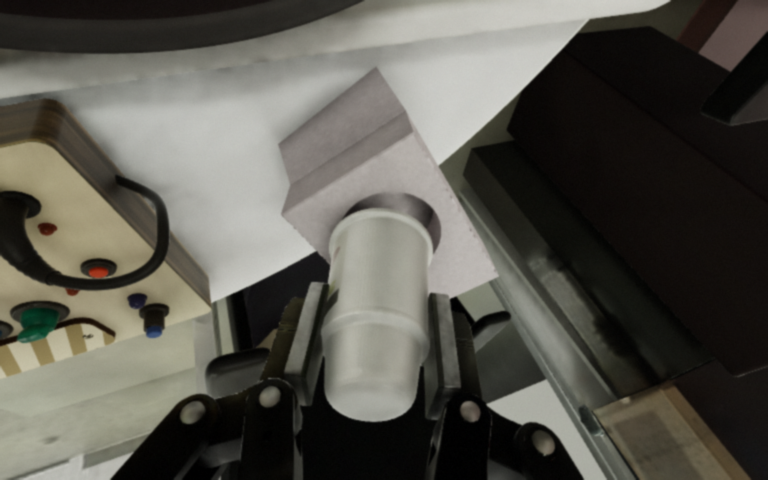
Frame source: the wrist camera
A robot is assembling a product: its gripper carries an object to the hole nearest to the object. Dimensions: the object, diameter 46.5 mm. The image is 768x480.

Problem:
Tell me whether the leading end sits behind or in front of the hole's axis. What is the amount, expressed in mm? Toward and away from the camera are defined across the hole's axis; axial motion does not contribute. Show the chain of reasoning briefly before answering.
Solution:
Leading end at (381, 249), hole at (390, 237)
Gap along the axis ≈ 6.2 mm
Pushed straight in, it lands at (380, 241)
Its miss has a component of 3.1 px away from the viewer
Scale that way ≈ 1.72 px/mm
Offset = 3.1 / 1.72 = 1.8 mm
Answer: Behind, 1.8 mm
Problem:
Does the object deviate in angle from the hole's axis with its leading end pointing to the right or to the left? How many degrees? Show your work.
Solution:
Leading end at (381, 249)
50 mm back along its center line: (373, 345)
If it were straight, that would be at (388, 340)
The difference has a component of 15.6 px to the left
At about 2.91 px/mm, that's 15.6 / 2.91 = 5.4 mm
Its tail end leans asin(5.4 / 50) = 6° that way, so its leading end points to the right
Answer: Right, 6°
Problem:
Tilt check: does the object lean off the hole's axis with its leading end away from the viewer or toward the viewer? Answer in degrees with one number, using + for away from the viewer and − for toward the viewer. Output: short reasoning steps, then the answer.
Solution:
Leading end at (381, 249)
50 mm back along its center line: (373, 345)
If it were straight, that would be at (388, 340)
The difference has a component of 4.4 px away from the viewer
At about 1.83 px/mm, that's 4.4 / 1.83 = 2.4 mm
Its tail end leans asin(2.4 / 50) = 3° that way, so its leading end points toward the viewer
Answer: -3
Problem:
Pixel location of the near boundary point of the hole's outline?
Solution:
(385, 192)
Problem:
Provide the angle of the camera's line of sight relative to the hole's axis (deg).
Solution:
36°
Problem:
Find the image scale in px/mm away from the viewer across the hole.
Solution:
1.7
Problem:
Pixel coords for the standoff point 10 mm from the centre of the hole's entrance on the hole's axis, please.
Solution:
(391, 250)
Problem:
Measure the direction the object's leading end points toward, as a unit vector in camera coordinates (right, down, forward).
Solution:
[0.04, -0.64, 0.77]
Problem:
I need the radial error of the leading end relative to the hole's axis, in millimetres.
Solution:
5.0 mm
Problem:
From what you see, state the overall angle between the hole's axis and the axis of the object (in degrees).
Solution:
7°
